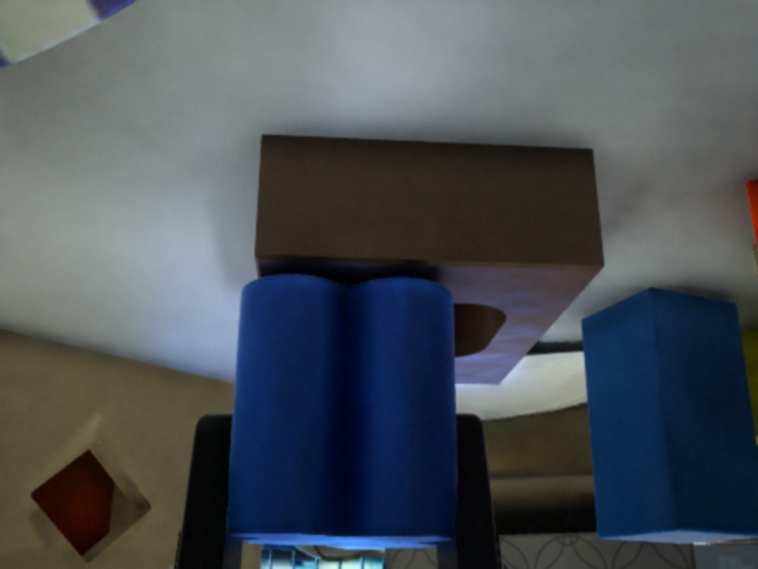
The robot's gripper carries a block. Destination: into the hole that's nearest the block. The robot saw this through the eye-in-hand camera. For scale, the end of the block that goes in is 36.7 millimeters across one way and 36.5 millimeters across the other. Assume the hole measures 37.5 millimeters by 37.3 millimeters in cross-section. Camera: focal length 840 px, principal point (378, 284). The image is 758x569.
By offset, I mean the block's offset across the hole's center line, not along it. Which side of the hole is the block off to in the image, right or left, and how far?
Left, 12.1 mm
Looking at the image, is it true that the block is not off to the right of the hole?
Yes
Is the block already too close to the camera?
Yes
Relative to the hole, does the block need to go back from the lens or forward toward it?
Back from the lens, 22.7 mm.
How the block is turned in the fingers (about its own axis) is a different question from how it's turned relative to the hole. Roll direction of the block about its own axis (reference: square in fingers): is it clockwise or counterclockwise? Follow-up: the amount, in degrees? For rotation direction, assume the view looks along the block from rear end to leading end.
clockwise, 1°
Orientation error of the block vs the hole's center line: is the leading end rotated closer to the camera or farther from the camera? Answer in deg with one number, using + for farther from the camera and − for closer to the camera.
0
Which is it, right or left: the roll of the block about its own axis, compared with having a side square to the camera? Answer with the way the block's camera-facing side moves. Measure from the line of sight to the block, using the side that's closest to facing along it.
right
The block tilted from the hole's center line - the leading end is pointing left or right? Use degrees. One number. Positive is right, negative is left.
0
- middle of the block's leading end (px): (345, 310)
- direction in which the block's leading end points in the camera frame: [0.00, -0.94, 0.35]
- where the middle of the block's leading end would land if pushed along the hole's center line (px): (345, 294)
